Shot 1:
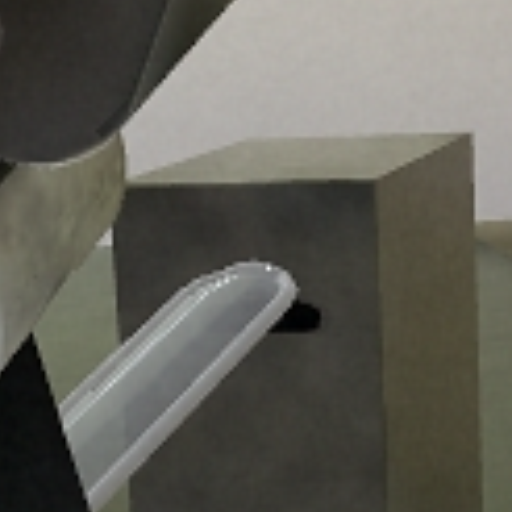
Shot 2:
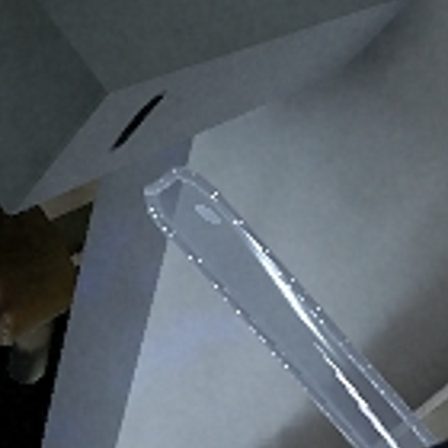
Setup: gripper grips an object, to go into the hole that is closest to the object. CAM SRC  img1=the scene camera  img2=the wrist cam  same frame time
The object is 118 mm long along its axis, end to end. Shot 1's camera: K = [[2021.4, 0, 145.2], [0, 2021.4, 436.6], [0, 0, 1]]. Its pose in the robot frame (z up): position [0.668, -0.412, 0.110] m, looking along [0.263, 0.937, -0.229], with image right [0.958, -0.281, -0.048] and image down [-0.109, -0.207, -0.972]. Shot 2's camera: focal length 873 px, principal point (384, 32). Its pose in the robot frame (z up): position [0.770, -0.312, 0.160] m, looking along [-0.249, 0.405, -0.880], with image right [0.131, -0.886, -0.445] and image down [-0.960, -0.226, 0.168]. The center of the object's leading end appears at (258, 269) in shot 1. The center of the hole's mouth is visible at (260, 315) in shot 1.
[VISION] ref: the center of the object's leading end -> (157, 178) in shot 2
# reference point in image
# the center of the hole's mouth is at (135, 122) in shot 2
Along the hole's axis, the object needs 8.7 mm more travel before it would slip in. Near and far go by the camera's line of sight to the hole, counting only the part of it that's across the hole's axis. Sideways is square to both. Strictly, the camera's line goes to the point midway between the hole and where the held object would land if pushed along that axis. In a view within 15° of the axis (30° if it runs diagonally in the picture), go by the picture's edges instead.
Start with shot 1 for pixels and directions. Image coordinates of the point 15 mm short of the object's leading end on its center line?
(178, 351)
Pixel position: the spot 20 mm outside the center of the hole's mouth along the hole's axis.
(188, 359)
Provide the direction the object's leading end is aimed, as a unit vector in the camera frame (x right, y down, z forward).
[0.47, -0.49, 0.73]
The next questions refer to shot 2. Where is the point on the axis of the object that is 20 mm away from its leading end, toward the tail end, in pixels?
(266, 300)
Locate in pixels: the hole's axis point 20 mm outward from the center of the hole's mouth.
(231, 248)
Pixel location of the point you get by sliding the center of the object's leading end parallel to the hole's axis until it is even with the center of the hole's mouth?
(114, 121)
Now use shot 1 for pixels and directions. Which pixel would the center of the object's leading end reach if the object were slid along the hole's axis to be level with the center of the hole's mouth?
(286, 254)
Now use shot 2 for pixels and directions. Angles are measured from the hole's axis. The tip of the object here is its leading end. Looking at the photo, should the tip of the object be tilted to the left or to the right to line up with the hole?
To the right.
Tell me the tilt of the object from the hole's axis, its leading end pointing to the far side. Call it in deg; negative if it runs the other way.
-19.1
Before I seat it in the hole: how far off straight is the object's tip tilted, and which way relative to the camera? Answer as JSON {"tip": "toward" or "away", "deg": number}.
{"tip": "toward", "deg": 19.1}
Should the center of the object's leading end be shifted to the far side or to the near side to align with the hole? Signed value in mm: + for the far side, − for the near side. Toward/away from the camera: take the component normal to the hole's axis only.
5.9
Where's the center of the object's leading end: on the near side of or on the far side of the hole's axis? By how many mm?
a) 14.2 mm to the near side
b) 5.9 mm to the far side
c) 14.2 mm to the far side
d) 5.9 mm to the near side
d
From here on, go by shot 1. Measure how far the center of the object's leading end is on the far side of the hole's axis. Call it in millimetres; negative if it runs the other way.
-5.0
